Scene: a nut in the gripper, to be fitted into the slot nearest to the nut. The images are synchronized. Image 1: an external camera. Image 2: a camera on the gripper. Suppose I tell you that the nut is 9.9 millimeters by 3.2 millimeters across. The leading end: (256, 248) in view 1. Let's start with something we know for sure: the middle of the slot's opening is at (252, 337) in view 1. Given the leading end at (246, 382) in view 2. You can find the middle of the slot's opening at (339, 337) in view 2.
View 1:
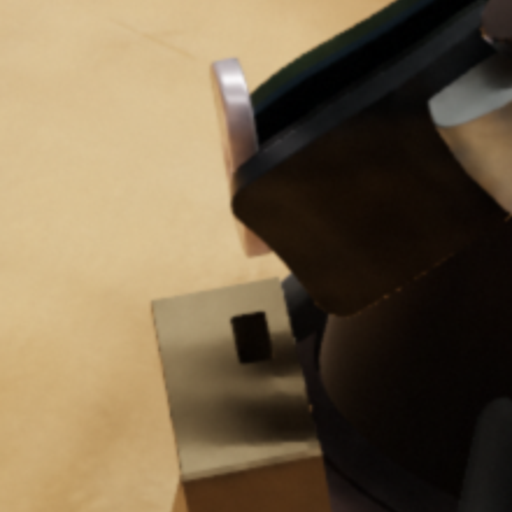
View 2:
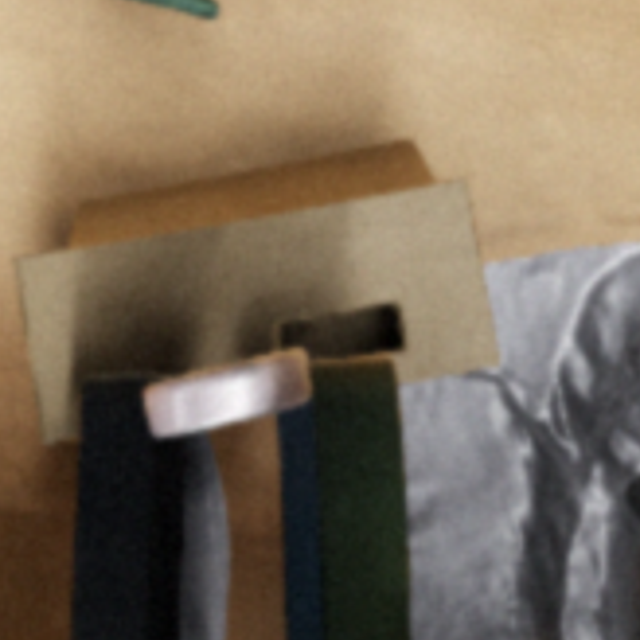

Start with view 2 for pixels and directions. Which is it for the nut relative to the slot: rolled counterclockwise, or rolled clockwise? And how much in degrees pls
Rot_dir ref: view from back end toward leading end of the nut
Counterclockwise, 4°
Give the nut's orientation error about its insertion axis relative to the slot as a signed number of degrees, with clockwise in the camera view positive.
-4°
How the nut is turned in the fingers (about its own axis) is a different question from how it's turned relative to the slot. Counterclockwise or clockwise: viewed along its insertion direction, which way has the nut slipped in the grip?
It has slipped counterclockwise in the grip.
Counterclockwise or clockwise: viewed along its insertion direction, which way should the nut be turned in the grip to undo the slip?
It should be turned clockwise in the grip.
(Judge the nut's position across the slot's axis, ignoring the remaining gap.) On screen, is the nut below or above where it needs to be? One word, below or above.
below
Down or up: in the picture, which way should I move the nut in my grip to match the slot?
up
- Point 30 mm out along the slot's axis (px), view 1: (215, 120)
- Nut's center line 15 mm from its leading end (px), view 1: (238, 136)
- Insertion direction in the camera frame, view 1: [0.12, 0.85, 0.51]
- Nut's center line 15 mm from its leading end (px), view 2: (231, 391)
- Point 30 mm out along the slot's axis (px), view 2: (336, 339)
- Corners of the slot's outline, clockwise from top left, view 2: (269, 323), (400, 300), (409, 350), (278, 374)
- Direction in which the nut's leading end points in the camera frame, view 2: [0.09, 0.22, 0.97]
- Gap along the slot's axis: 16.4 mm
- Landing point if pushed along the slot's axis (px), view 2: (259, 375)
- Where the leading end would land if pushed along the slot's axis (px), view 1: (276, 365)
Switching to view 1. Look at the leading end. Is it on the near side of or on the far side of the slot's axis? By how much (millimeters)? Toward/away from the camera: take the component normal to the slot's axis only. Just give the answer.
Near side, 7.0 mm
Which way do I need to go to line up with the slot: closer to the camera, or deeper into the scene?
Deeper into the scene.
